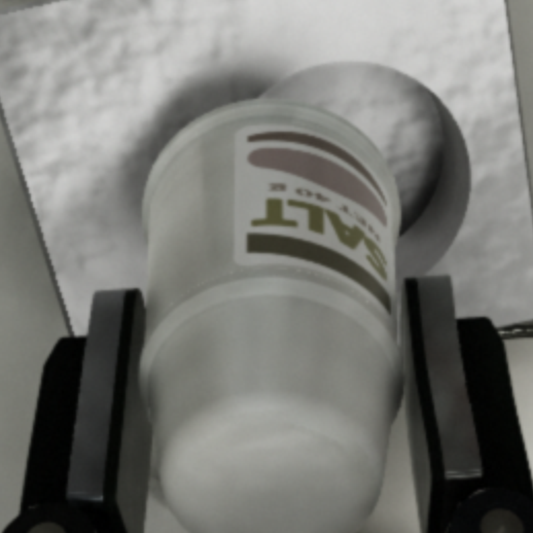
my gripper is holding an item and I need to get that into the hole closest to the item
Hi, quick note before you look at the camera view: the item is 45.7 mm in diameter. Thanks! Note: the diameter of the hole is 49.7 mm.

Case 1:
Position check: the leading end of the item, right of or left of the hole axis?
left
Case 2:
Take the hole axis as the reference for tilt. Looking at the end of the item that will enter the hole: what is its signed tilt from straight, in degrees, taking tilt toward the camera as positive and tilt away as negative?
12°
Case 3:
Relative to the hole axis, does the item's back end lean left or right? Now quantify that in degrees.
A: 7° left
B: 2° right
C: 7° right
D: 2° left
A
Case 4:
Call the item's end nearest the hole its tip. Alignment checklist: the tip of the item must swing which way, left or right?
left
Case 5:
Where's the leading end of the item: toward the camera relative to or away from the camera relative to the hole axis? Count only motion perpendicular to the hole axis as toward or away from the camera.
toward
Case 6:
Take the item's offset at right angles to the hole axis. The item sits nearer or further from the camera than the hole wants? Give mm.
Nearer, 5 mm.
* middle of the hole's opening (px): (345, 189)
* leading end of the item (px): (271, 216)
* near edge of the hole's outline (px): (312, 66)
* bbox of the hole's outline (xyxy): [218, 60, 470, 306]
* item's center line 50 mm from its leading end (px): (267, 396)
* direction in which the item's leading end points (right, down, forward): [0.02, -0.57, 0.82]
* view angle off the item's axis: 30°
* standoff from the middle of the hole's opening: 0.020 m
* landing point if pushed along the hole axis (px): (266, 186)
